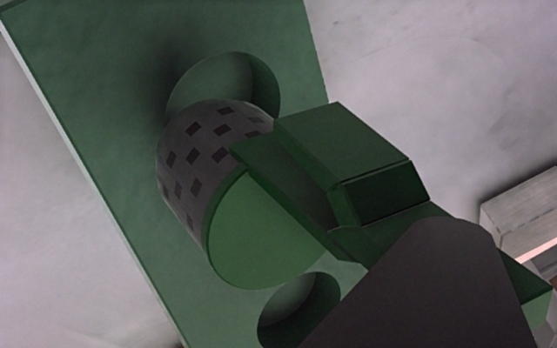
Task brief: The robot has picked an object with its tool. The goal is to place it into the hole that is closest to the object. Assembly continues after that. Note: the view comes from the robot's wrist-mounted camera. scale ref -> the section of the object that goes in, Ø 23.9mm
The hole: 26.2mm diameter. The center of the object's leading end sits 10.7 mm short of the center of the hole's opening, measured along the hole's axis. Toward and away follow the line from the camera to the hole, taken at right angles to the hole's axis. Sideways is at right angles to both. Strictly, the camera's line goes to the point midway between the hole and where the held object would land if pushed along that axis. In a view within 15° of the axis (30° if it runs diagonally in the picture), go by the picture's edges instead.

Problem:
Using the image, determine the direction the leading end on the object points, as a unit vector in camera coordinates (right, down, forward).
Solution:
[-0.50, -0.44, 0.75]
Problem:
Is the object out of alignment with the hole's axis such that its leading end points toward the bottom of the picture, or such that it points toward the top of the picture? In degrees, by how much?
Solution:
0.7° up
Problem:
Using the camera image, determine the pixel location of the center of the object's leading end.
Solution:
(206, 149)
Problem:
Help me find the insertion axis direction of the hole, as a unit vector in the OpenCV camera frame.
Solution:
[-0.51, -0.44, 0.74]
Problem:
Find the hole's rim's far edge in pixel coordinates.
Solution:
(261, 147)
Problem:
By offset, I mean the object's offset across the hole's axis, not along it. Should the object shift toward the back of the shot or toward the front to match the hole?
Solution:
Toward the back
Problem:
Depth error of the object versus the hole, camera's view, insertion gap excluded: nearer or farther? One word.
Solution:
nearer
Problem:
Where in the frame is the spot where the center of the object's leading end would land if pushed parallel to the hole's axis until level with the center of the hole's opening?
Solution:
(183, 127)
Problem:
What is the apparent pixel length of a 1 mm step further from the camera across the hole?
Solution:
4.1
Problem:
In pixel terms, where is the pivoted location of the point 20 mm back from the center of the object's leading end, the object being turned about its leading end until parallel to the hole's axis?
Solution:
(259, 199)
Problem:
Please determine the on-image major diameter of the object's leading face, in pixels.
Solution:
113
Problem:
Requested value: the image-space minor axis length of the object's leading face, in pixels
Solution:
92
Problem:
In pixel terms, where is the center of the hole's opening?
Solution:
(225, 114)
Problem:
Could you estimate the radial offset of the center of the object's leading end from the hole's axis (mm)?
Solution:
9.2
